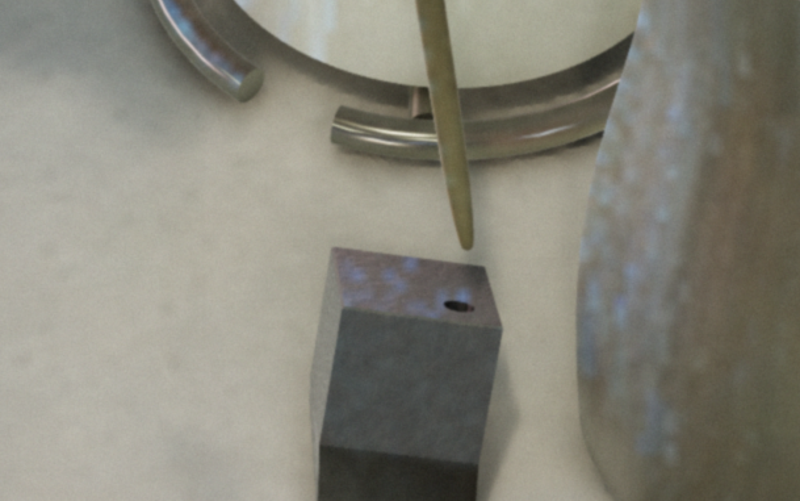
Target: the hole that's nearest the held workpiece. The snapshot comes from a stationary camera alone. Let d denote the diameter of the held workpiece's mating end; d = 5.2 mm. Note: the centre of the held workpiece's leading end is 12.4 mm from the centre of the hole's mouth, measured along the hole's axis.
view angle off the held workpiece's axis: 55°
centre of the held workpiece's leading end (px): [467, 248]
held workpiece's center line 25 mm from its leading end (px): [451, 144]
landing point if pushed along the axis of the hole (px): [457, 306]
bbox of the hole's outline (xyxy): [443, 300, 474, 312]

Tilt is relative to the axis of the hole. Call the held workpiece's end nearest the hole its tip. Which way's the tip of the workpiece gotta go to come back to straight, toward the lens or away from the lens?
Toward

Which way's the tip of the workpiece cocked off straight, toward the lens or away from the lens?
Away
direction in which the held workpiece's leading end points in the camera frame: [0.12, 0.82, 0.56]
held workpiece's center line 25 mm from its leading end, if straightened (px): [488, 128]
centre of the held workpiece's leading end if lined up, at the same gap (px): [469, 248]
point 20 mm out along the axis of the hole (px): [475, 212]

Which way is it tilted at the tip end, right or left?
right

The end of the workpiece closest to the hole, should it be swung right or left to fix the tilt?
It should be swung left.
